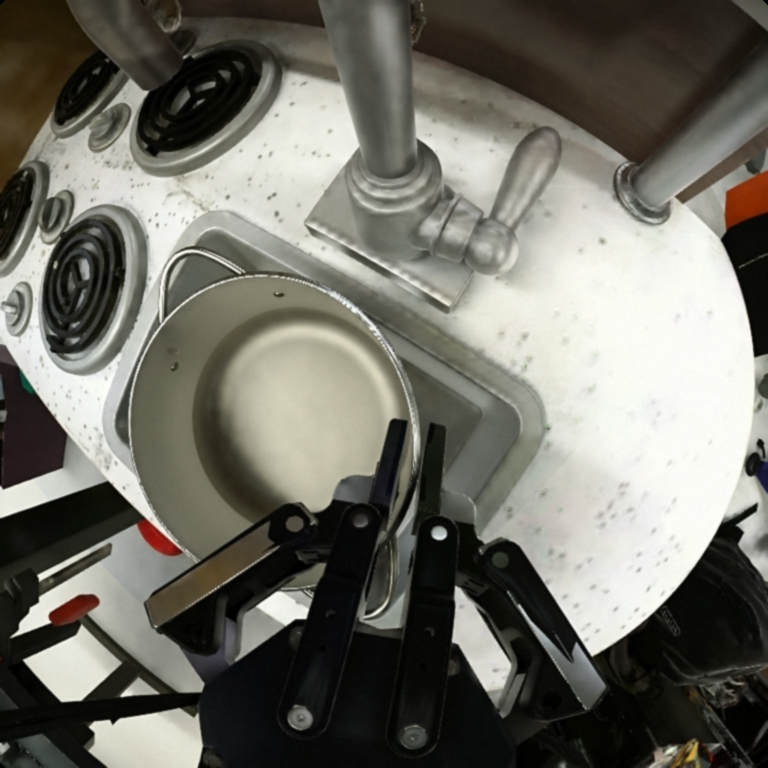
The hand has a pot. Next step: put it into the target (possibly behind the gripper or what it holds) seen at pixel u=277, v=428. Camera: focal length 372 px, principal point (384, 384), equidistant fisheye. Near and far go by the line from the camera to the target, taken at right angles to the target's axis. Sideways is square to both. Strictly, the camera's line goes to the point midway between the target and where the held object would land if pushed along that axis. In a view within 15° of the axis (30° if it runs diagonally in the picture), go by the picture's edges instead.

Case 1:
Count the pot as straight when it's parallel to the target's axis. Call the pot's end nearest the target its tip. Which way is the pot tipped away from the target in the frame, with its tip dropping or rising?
dropping
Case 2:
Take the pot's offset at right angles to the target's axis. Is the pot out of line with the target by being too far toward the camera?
Yes
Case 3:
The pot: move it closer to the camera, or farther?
Farther
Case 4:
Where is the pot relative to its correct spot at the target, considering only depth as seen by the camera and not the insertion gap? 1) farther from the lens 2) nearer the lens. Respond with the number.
2
